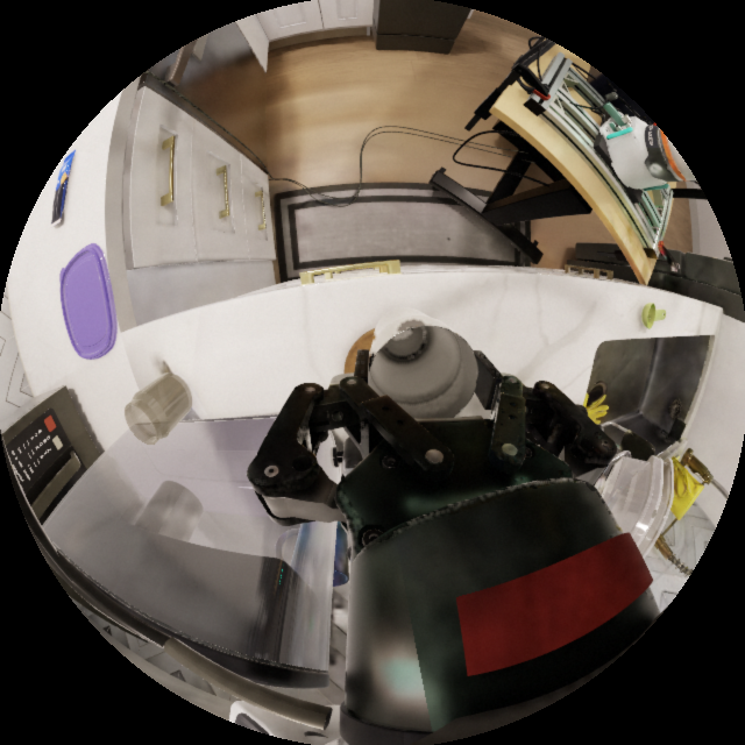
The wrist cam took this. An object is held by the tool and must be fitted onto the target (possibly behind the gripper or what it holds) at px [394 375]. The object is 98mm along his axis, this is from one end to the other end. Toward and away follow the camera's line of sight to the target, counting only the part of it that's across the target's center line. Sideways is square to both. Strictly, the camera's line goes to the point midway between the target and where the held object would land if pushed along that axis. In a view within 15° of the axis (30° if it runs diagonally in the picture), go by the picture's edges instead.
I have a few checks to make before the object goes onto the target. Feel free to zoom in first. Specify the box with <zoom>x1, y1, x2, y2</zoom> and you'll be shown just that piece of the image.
<zoom>230, 170, 560, 500</zoom>
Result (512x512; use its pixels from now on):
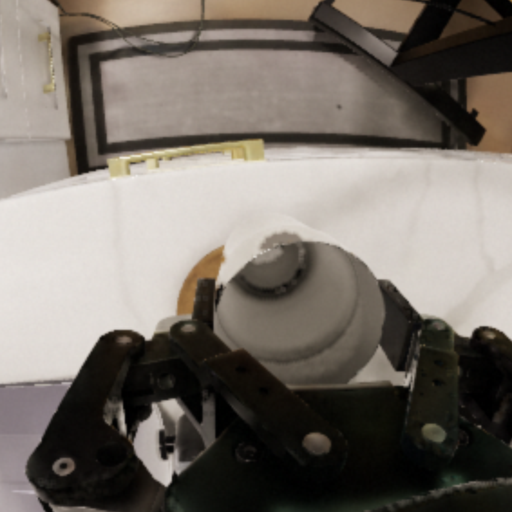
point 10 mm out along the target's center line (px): (255, 324)
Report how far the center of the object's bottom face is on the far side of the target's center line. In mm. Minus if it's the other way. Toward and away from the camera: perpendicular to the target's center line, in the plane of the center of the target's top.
-36.1
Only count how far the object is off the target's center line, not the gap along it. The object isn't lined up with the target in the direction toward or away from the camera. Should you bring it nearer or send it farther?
Farther
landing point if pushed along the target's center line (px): (267, 255)
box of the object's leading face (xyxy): [229, 218, 307, 293]
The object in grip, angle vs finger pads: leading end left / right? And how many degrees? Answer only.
left, 1 degree
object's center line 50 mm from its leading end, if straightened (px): (283, 283)
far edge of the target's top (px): (277, 378)
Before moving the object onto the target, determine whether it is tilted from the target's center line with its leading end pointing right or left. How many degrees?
right, 1 degree
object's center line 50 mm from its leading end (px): (282, 285)
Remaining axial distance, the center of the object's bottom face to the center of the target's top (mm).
Unclear from this far: roughly 0 to 15 mm. A closer look would settle it.
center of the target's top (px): (254, 317)
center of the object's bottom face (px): (268, 256)
